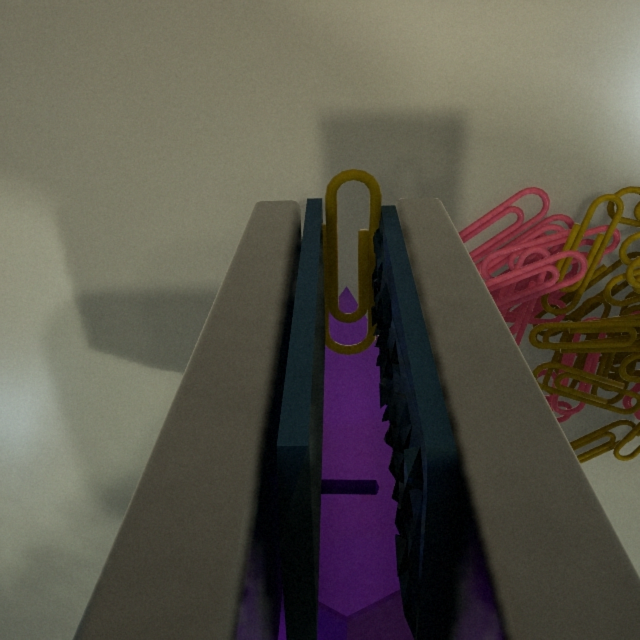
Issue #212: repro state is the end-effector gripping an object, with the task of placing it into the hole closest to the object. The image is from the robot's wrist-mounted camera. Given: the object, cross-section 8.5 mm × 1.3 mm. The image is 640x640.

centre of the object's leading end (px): (348, 354)
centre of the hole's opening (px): (346, 486)
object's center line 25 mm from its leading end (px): (347, 202)
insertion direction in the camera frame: [0.02, 0.83, 0.56]
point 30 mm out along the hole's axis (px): (346, 331)
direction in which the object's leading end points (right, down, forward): [0.03, 0.80, 0.60]
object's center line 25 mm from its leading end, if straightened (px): (348, 198)

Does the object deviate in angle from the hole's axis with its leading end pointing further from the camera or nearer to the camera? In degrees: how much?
further, 2.8°

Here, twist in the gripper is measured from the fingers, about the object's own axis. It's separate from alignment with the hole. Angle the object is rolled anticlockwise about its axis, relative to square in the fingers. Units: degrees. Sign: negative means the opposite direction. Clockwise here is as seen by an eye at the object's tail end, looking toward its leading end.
0.3

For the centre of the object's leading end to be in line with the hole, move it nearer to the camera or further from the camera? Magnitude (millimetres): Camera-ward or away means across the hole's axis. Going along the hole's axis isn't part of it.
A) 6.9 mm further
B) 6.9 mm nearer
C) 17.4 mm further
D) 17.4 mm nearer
B

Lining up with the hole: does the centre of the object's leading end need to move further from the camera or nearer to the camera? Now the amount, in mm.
nearer, 6.9 mm
